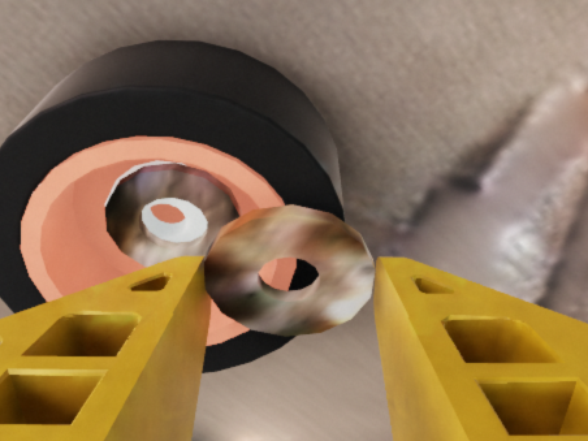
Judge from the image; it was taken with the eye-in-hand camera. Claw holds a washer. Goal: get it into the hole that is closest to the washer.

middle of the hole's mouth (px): x=159, y=258
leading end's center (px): x=288, y=269
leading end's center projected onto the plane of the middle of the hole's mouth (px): x=289, y=259
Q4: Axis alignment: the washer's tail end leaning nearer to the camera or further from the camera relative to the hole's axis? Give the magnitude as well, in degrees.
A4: 0°
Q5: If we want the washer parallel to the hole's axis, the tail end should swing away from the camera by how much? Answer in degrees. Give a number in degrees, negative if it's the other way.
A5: 0
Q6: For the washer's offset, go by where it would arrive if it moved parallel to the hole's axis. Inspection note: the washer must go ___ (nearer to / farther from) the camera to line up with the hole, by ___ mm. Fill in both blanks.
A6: Farther from, 4.6 mm
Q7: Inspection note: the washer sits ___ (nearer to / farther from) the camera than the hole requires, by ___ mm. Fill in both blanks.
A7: Nearer to, 4.6 mm
